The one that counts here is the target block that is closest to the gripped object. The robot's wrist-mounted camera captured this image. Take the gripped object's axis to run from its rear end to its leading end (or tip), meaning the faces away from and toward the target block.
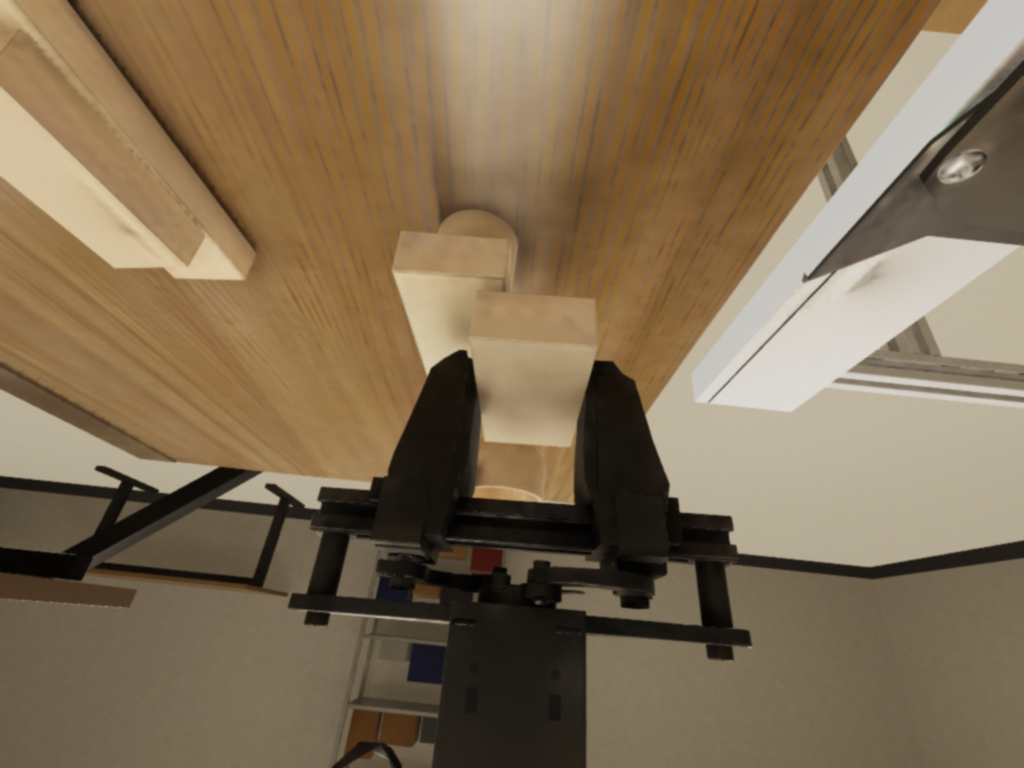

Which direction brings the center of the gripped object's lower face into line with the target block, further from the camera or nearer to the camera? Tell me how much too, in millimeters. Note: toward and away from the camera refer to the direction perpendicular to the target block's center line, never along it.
Further, 4.1 mm

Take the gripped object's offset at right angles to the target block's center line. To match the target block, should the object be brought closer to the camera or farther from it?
Farther

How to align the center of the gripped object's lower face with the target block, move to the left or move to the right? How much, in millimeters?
Left, 22.5 mm

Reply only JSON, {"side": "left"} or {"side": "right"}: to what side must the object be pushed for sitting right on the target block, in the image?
{"side": "left"}

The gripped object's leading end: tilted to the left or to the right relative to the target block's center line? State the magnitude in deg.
Left, 1°

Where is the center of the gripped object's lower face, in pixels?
(532, 361)

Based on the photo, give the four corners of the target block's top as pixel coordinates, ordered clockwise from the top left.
(387, 269), (507, 276), (511, 391), (429, 385)

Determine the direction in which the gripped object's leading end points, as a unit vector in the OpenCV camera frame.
[0.08, -0.86, 0.50]

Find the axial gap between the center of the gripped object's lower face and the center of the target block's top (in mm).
6.6 mm

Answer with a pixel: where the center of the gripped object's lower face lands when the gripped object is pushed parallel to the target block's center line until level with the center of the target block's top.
(533, 343)
